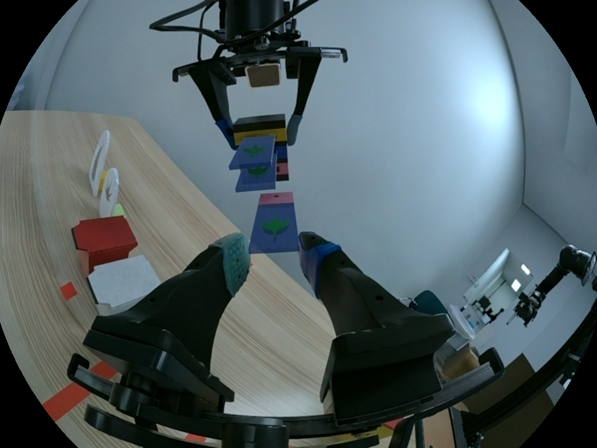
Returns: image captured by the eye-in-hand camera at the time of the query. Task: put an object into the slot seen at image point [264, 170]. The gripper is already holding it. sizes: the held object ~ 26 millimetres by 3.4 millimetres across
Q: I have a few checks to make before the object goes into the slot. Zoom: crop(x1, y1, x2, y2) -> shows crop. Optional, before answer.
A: crop(180, 150, 390, 360)
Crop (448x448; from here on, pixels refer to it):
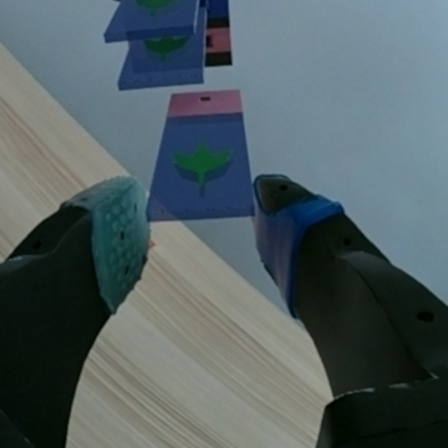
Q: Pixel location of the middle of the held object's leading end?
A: [205, 95]
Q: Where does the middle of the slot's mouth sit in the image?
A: [179, 42]
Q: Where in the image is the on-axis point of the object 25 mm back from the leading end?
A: [204, 122]
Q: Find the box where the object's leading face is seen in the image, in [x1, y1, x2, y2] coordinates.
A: [171, 88, 240, 101]
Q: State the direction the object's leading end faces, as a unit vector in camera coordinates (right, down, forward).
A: [-0.07, -0.49, 0.87]
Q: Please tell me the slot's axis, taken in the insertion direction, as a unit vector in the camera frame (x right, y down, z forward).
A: [-0.06, -0.65, 0.76]
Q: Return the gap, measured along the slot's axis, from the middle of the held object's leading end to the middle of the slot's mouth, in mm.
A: 29.6
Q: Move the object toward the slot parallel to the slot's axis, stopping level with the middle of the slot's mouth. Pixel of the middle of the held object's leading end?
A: [207, 58]
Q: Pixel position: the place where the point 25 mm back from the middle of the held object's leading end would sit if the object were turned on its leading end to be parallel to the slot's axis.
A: [204, 135]
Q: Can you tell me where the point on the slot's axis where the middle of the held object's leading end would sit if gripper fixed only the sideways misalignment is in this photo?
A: [173, 78]
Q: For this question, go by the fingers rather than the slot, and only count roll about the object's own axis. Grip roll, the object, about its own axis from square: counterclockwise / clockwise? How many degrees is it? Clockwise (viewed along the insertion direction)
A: 0.3° counterclockwise
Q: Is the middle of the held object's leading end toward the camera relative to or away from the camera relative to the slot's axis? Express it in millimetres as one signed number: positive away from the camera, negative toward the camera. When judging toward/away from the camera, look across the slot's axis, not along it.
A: 6.0
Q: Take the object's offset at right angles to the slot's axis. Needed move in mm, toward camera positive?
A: 6.0 mm
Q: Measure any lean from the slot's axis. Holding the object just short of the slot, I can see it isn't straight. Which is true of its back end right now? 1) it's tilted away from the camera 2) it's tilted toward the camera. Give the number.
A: 2
